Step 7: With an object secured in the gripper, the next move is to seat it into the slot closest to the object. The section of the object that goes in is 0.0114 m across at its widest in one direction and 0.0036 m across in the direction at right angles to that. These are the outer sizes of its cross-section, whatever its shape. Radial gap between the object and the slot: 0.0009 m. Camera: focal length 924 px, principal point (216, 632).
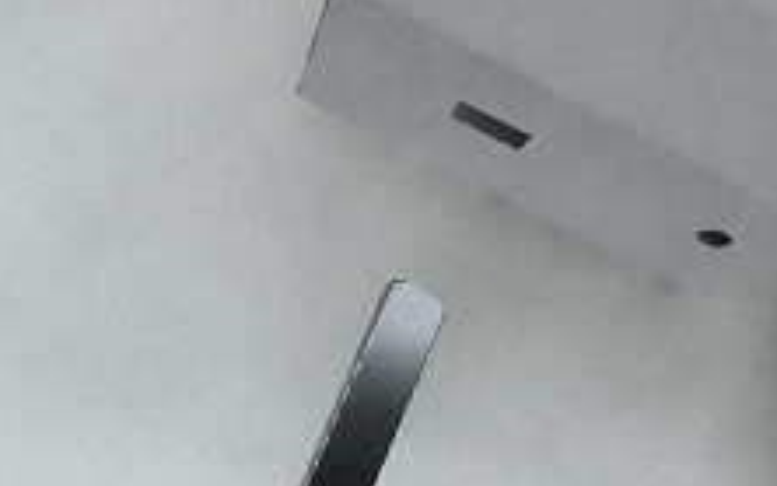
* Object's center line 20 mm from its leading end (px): (371, 401)
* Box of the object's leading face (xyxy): [386, 274, 449, 310]
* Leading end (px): (417, 293)
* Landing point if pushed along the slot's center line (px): (485, 137)
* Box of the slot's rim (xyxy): [448, 100, 532, 151]

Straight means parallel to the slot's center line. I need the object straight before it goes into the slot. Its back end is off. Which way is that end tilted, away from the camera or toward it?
Toward the camera.

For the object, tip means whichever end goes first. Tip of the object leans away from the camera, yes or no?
Yes
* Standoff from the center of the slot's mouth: 27.7 mm

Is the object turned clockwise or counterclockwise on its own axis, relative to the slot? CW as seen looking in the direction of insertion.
Clockwise

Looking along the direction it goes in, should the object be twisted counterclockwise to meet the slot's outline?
Yes.
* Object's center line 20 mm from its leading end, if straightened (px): (370, 403)
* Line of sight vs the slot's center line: 61°
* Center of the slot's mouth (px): (490, 126)

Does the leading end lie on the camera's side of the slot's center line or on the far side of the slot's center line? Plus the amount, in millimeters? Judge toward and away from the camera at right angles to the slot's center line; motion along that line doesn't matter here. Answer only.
3.7 mm to the far side

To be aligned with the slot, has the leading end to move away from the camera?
No
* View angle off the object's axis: 67°
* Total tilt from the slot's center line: 3°
